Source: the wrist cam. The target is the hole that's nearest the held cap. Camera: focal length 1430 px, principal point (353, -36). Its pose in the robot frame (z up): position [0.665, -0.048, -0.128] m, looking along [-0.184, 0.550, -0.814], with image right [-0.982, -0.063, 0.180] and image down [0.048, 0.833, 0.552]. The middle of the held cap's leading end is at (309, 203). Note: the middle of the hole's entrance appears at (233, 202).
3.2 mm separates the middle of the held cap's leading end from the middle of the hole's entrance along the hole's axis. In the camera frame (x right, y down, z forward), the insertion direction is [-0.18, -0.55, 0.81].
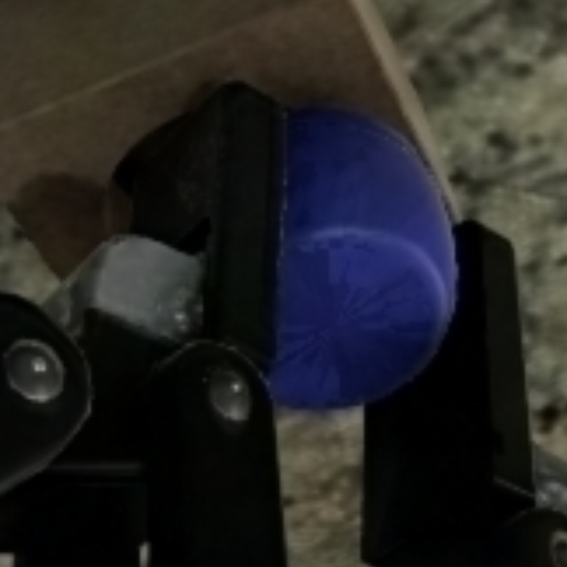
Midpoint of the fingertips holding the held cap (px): (327, 203)
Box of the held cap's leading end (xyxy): [190, 101, 427, 300]
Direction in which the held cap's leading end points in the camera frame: [-0.15, -0.42, 0.89]
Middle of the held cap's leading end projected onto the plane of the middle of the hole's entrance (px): (306, 186)
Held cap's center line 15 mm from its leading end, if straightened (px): (330, 292)
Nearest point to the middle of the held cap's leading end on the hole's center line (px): (236, 220)
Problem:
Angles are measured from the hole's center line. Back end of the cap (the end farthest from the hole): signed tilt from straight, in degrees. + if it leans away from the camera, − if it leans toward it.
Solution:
-9°
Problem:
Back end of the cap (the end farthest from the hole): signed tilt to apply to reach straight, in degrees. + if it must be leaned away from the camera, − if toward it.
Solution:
9°
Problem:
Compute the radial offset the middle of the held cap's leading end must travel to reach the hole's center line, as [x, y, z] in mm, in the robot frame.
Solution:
[9.2, 1.7, 0.0]
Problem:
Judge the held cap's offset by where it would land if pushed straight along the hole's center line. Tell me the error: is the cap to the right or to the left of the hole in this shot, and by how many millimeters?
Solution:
To the right, 9.4 millimeters
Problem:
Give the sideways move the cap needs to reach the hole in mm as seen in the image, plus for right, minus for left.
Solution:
-9.4 mm
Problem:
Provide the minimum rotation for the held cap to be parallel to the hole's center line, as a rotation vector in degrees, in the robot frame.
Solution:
[-9, -2, 0]
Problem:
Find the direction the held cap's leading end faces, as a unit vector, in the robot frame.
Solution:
[-0.04, 0.15, -0.99]
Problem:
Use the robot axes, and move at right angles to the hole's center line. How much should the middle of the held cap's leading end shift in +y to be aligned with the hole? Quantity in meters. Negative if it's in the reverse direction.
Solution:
0.0017
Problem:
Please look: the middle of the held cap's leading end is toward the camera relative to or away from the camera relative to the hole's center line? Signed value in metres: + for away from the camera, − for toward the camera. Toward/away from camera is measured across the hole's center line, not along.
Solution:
-0.0001
